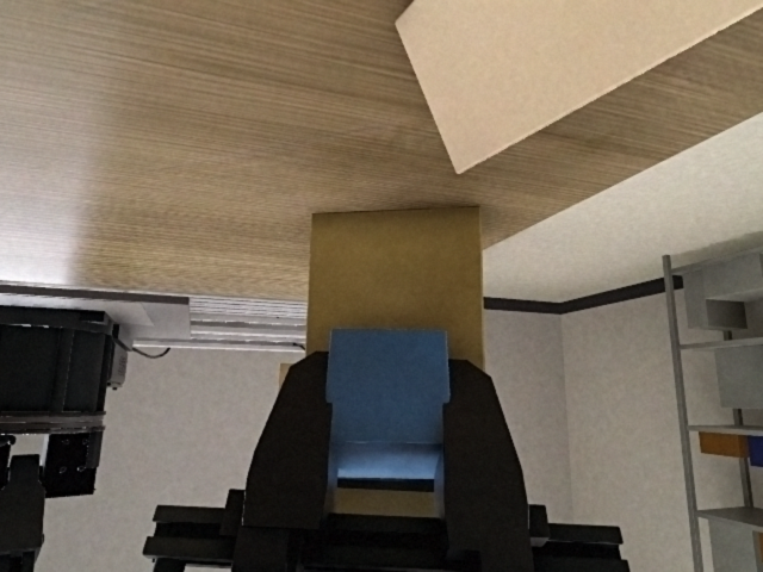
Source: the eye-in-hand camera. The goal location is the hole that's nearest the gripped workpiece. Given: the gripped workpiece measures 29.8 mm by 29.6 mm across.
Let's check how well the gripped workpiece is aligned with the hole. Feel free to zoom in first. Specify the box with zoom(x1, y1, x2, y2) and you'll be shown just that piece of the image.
zoom(240, 290, 510, 560)
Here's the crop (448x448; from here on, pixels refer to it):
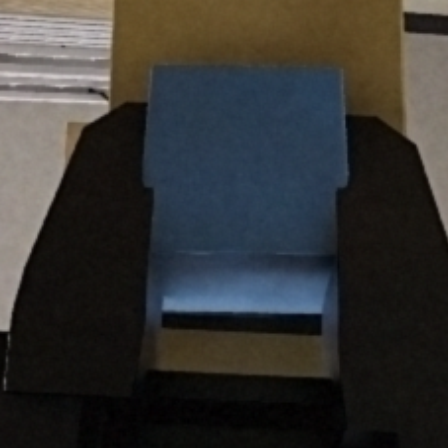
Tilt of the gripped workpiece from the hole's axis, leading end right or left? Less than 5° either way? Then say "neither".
left
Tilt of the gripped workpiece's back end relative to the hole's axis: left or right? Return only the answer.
right
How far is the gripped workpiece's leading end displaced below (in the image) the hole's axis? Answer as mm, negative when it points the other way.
+0.3
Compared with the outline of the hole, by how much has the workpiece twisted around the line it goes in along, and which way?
Anticlockwise, 2°.
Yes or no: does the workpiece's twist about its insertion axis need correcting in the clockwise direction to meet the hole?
Yes
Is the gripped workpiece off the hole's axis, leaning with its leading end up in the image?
no
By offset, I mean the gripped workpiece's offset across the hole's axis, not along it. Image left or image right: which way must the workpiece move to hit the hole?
Image left
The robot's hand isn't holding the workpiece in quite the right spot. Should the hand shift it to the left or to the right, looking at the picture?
It should shift it to the left.
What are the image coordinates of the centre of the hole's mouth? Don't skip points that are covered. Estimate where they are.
(232, 220)
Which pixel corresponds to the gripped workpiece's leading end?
(243, 225)
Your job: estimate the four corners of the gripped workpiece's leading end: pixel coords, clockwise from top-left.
(164, 145), (325, 148), (332, 314), (152, 311)
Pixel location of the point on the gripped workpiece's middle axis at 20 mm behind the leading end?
(244, 180)
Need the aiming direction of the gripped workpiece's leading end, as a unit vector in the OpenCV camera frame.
[0.00, 0.57, 0.82]
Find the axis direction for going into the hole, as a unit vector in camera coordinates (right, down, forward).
[0.17, 0.20, 0.96]
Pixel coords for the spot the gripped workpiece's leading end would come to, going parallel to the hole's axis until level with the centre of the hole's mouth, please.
(252, 222)
